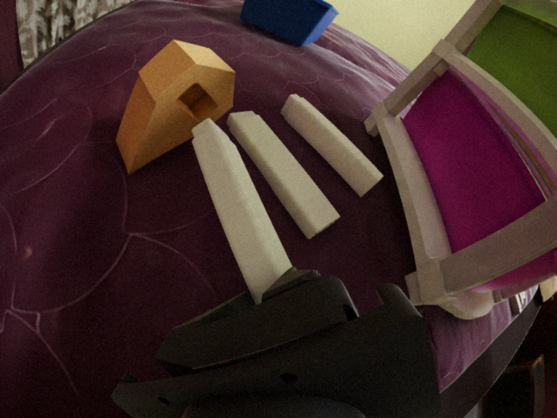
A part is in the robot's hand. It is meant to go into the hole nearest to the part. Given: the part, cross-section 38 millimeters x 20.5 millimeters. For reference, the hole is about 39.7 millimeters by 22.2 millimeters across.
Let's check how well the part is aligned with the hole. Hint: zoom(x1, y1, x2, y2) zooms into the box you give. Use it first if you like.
zoom(50, 40, 360, 350)
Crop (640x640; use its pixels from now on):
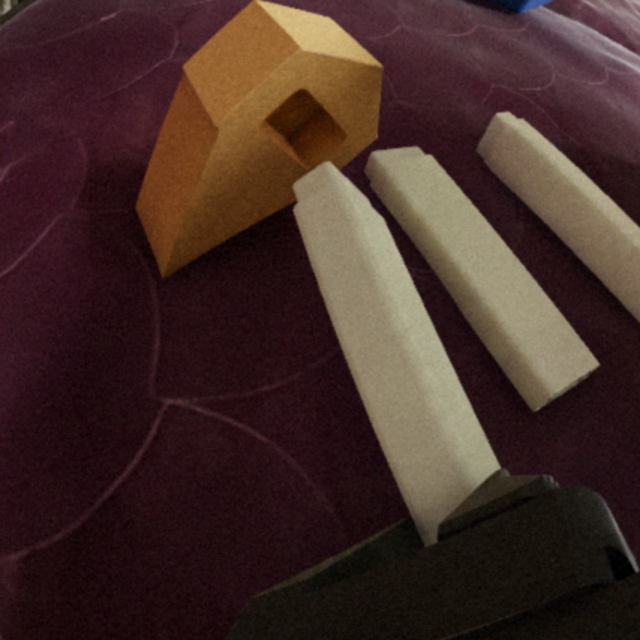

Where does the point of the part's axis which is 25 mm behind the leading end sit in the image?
[353, 244]

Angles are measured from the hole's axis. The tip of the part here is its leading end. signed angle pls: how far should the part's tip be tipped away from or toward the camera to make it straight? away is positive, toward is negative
-5°

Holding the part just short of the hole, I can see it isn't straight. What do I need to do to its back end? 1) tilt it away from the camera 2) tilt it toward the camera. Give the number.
1

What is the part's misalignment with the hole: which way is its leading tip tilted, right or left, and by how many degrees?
Right, 11 degrees

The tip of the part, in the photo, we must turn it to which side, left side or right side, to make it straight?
left

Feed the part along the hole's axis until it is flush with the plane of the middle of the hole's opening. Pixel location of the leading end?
[303, 154]

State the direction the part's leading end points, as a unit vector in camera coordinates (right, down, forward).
[-0.42, -0.86, 0.29]

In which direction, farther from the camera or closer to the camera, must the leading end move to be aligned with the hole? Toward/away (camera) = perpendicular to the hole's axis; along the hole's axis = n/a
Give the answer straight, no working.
Closer

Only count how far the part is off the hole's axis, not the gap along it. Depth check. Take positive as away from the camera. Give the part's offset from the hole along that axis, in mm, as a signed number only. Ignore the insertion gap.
+10

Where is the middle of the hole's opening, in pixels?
[306, 131]

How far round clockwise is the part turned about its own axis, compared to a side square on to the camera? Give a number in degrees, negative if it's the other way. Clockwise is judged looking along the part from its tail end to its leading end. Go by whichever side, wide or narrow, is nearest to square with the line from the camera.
-18

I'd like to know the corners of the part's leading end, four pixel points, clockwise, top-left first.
[290, 185], [327, 159], [371, 202], [337, 223]

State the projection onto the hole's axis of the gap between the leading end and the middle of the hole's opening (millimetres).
25

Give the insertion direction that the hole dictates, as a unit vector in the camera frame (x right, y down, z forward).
[-0.59, -0.77, 0.22]

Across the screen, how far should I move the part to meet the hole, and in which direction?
6 mm to the right

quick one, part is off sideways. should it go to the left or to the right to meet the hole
to the right
